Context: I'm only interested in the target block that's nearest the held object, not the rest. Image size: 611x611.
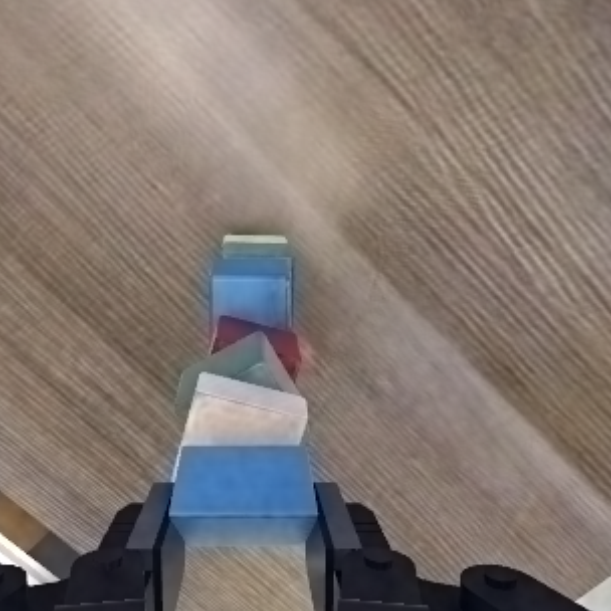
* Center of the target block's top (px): (238, 452)
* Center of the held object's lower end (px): (245, 494)
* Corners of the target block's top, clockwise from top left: (195, 390), (309, 418), (278, 511), (170, 485)
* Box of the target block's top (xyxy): [170, 390, 309, 511]
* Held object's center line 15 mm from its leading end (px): (244, 531)
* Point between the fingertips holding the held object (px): (245, 533)
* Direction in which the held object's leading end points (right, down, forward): [0.01, -0.34, 0.94]
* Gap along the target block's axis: 17 mm
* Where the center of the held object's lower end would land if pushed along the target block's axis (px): (245, 460)
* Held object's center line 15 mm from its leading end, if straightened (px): (244, 530)
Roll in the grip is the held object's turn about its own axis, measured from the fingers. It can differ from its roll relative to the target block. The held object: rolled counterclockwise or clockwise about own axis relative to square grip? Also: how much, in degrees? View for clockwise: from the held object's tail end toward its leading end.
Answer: 0 degrees
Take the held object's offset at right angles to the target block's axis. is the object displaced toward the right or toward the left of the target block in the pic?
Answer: toward the right
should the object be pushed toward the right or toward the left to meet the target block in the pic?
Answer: toward the left
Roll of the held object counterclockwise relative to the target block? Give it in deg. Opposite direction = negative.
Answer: 16
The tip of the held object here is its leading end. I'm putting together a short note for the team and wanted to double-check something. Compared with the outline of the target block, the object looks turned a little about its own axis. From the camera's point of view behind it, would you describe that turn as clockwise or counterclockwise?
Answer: Counterclockwise
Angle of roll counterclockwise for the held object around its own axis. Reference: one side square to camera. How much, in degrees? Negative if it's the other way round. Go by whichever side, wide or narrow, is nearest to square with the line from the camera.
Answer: 1
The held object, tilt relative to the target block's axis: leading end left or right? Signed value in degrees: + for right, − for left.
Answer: 0
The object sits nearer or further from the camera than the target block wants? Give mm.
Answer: Further, 2 mm.
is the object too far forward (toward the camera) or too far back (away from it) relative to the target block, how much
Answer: too far back, 2 mm
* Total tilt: 1 degree
